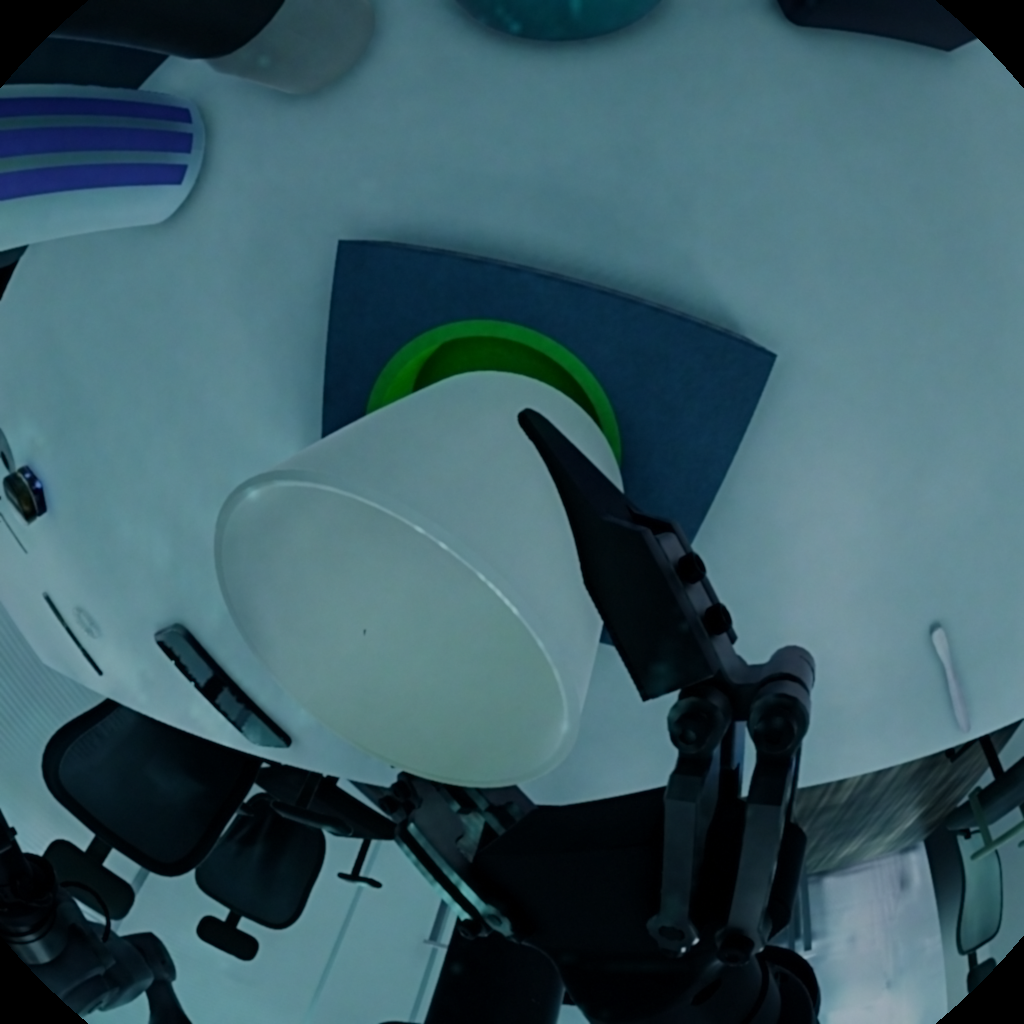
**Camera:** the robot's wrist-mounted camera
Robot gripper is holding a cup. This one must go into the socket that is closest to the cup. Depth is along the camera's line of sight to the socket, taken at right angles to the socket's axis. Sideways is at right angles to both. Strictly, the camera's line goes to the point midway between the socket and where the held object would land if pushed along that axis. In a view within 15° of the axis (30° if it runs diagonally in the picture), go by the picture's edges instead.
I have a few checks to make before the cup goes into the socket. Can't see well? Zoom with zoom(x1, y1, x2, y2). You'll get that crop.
zoom(210, 170, 780, 740)
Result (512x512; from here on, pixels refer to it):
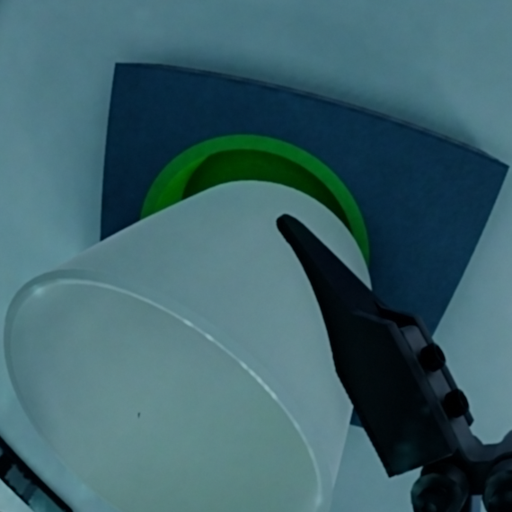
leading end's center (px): (262, 286)
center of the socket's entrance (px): (246, 256)
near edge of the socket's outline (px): (298, 163)
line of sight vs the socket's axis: 28°
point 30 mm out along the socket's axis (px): (221, 294)
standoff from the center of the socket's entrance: 11.5 mm
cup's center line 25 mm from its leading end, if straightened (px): (243, 325)
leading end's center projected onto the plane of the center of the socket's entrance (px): (269, 272)
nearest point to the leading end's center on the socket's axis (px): (238, 269)
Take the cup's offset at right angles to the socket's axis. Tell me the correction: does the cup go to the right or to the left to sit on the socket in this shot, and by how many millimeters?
To the left, 10.3 millimeters
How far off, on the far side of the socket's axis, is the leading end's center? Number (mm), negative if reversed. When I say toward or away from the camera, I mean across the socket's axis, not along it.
+1.2
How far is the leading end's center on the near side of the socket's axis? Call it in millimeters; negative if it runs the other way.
-1.2
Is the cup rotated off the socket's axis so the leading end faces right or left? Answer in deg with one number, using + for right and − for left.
+6
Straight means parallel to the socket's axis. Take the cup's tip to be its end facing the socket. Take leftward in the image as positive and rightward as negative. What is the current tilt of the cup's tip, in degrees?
-6°
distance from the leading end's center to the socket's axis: 10.4 mm
